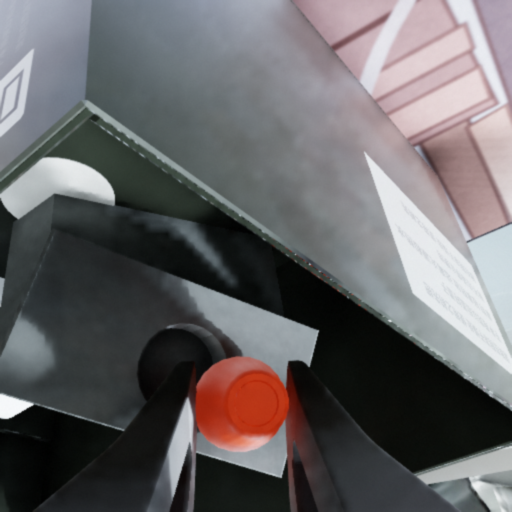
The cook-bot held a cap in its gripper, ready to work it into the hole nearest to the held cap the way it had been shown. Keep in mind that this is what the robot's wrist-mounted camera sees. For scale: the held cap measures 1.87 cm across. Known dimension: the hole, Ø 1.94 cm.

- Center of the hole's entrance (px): (183, 370)
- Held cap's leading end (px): (237, 403)
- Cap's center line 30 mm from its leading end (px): (252, 403)
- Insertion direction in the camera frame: [-0.36, 0.21, 0.91]
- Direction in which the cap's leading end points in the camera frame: [-0.11, 0.24, 0.96]
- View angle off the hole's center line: 14°
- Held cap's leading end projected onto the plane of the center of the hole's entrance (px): (232, 402)

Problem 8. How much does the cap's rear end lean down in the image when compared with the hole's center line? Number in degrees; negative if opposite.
-1

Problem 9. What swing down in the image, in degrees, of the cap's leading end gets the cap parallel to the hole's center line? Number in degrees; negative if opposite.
-1

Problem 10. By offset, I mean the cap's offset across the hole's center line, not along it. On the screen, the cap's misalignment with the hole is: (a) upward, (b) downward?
(b) downward

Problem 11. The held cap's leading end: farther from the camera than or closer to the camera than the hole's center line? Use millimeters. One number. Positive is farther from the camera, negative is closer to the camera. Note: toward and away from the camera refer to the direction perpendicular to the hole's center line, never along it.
11

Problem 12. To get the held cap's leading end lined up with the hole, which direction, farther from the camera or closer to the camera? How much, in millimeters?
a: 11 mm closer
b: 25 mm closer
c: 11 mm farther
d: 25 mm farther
a

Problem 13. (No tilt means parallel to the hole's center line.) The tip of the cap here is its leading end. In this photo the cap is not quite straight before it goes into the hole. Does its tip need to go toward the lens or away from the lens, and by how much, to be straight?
Toward the lens, 15°

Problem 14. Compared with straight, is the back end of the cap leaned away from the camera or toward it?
Toward the camera
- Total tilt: 15°
